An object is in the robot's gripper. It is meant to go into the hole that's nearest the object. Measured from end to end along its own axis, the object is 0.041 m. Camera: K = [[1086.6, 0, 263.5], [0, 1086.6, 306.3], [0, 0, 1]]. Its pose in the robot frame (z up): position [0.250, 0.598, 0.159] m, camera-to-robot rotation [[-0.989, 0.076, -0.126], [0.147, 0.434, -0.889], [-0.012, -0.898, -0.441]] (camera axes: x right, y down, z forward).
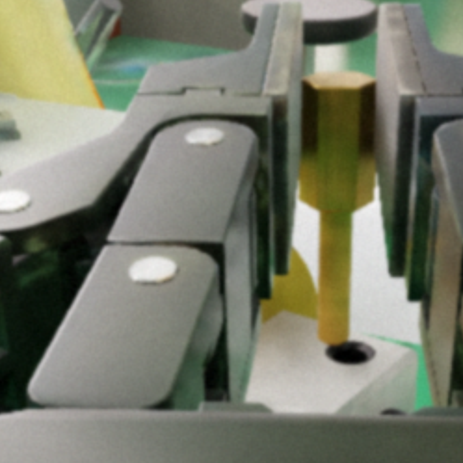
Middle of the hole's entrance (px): (350, 352)
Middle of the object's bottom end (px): (333, 341)
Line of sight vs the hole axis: 61°
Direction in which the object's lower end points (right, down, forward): [0.01, 0.91, 0.41]
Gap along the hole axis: 0.0034 m
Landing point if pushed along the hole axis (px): (332, 360)

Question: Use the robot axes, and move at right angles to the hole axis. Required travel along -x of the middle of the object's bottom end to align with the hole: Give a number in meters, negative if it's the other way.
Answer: 0.0033

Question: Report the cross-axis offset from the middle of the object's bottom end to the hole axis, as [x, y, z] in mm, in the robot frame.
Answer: [-3.3, -2.0, 0.0]

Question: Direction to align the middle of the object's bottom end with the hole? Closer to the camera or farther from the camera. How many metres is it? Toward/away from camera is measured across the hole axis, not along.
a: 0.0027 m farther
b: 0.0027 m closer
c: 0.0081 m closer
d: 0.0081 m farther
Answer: a

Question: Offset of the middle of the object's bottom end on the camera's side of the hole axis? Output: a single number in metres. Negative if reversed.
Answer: 0.0027

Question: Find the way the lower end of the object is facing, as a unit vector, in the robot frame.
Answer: [0.01, 0.03, -1.00]

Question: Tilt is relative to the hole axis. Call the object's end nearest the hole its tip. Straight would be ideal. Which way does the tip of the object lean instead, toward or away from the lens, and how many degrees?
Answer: Toward the lens, 2°

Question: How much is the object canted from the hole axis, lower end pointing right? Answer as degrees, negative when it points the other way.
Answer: 0

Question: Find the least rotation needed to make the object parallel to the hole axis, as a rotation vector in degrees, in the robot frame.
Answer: [-2, 1, 0]
